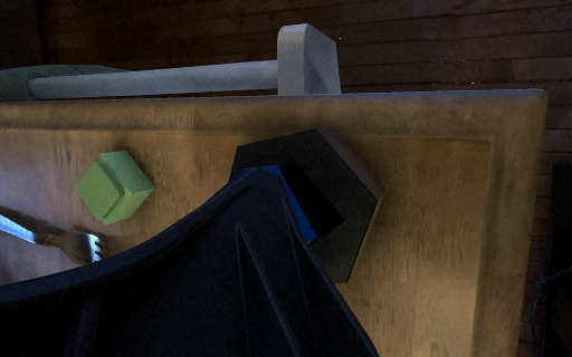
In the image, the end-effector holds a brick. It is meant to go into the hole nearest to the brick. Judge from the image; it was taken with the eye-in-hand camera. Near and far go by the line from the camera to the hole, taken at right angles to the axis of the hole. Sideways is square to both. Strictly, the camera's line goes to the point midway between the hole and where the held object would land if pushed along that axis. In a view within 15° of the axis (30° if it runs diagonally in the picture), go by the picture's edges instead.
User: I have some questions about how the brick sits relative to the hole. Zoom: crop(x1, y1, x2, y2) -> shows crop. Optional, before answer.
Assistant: crop(180, 120, 390, 330)
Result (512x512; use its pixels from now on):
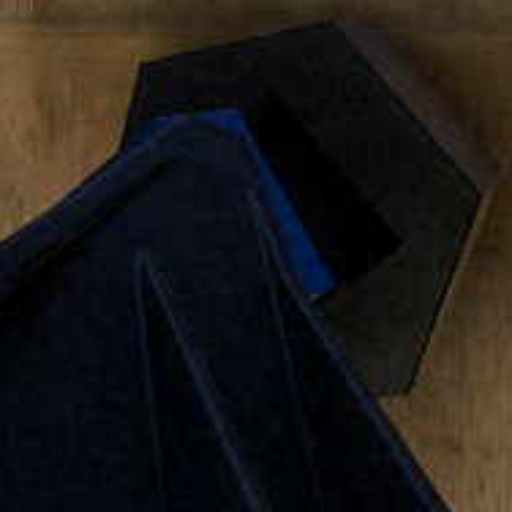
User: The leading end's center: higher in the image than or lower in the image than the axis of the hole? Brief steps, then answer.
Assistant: Leading end at (217, 240), hole at (268, 224)
Gap along the axis ≈ 21.2 mm
Pushed straight in, it lands at (265, 211)
Its miss has a component of 12.1 px toward the top of the picture
Scale that way ≈ 5.35 px/mm
Offset = 12.1 / 5.35 = 2.3 mm
Final answer: higher
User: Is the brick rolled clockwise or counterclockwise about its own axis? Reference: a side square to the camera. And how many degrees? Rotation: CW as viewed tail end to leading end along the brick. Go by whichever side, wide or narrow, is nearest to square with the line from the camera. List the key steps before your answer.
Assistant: Across its leading end, its midline runs from (173, 157) to (263, 327)
Square to the camera, that would run from (188, 148) to (246, 334)
So it's rolled about 13° counterclockwise
Final answer: counterclockwise, 13 deg
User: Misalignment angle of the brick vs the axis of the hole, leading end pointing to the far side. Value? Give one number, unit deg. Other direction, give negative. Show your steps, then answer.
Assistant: If it were straight, the brick would be seen about 30° from end-on
It's seen about 39° from end-on
Its tail end leans 39 - 30 = 9° to the far side, so its leading end points to the near side
Final answer: -9
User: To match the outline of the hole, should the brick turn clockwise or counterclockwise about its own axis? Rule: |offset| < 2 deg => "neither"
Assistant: counterclockwise
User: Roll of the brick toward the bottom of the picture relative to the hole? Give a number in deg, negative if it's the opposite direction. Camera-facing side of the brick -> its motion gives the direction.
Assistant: 7
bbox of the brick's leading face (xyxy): [116, 107, 336, 365]
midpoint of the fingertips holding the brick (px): (139, 188)
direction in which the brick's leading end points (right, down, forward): [0.56, -0.10, 0.82]
